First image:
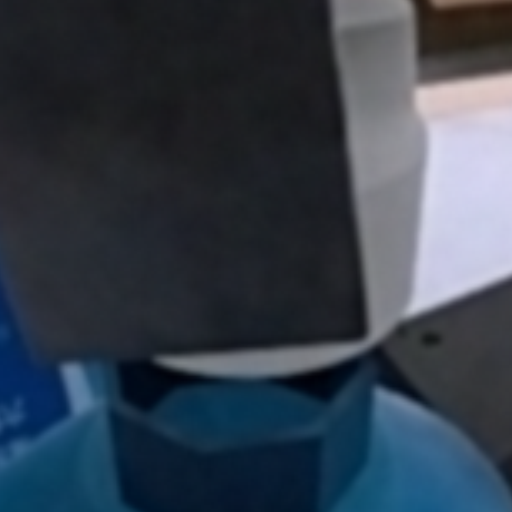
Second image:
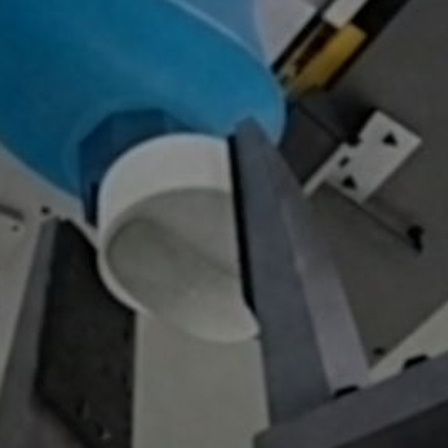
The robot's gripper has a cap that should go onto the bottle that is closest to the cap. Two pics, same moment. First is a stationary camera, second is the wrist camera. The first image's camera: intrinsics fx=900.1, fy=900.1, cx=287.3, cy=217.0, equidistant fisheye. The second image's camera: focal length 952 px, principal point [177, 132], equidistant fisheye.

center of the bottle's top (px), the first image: [233, 353]
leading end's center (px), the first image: [252, 273]
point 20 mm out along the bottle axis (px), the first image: [229, 159]
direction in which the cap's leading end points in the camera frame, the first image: [0.01, 0.87, 0.49]
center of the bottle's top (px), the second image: [144, 198]
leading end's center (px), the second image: [182, 200]
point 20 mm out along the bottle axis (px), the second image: [151, 272]
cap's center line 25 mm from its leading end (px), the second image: [193, 295]
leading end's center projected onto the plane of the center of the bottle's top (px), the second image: [180, 186]
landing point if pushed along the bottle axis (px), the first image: [252, 309]
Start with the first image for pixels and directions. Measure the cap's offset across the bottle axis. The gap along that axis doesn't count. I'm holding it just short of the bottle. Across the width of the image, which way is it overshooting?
To the right.
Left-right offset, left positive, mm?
-1.9 mm
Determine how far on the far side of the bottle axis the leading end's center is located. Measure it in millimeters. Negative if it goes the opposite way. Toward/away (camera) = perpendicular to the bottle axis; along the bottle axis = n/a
7.2
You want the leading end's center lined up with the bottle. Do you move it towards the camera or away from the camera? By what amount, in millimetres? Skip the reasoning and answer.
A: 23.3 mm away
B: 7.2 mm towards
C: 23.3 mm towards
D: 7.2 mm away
B
